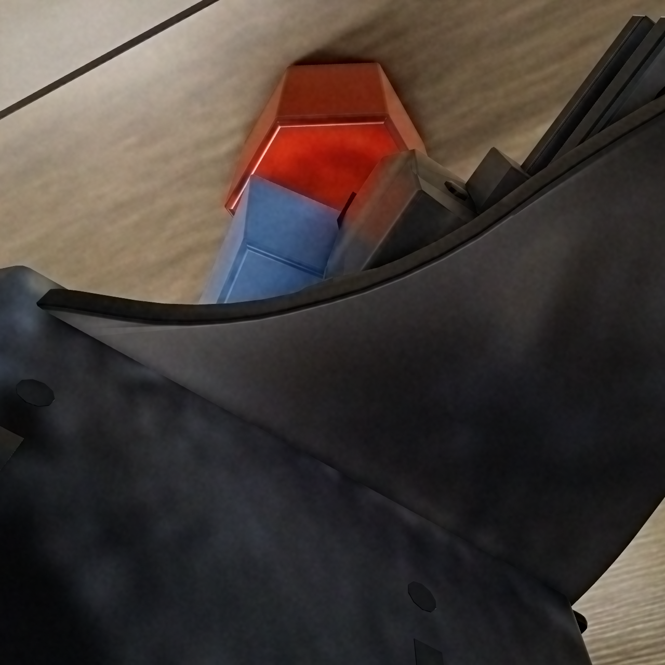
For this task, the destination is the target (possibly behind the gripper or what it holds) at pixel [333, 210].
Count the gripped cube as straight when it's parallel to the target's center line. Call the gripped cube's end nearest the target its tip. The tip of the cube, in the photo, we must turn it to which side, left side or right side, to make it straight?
right

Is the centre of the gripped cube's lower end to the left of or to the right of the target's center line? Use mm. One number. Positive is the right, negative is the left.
-4.7

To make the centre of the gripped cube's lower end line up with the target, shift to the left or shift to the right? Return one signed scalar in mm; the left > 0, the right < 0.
-4.7

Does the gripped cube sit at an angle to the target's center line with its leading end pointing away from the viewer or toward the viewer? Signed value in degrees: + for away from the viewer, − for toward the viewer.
6

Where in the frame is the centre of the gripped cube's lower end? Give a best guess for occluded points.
(304, 286)

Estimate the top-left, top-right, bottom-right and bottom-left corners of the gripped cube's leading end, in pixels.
(251, 172), (425, 246), (351, 385), (187, 325)

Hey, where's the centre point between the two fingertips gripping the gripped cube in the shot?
(354, 332)

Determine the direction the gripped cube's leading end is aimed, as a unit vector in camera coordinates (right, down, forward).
[-0.06, -0.45, 0.89]

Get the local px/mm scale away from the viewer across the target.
4.7

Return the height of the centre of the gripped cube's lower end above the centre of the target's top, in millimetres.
31.9 mm

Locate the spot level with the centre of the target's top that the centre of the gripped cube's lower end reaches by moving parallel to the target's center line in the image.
(310, 208)

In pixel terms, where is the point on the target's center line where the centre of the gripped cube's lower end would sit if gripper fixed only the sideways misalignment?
(333, 289)
